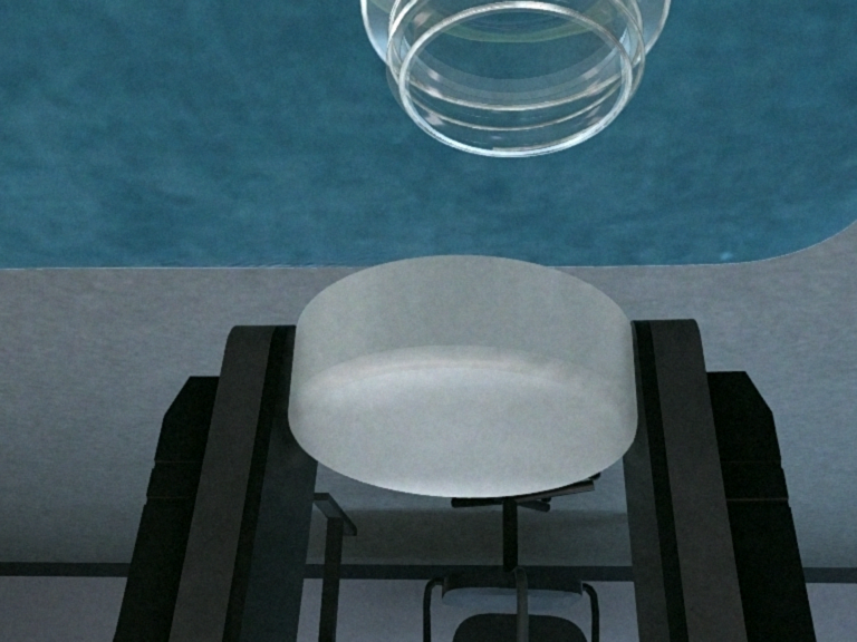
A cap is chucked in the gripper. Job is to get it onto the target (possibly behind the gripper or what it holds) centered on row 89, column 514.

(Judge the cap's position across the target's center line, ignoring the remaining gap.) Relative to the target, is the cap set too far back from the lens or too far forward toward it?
Too far forward toward the lens, 2.9 mm.
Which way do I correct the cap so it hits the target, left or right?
right
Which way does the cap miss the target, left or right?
left
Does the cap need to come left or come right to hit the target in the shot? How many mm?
Right, 6.4 mm
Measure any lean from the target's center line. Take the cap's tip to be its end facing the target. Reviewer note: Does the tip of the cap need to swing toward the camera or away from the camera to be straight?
The tip needs to swing 5° toward the camera.
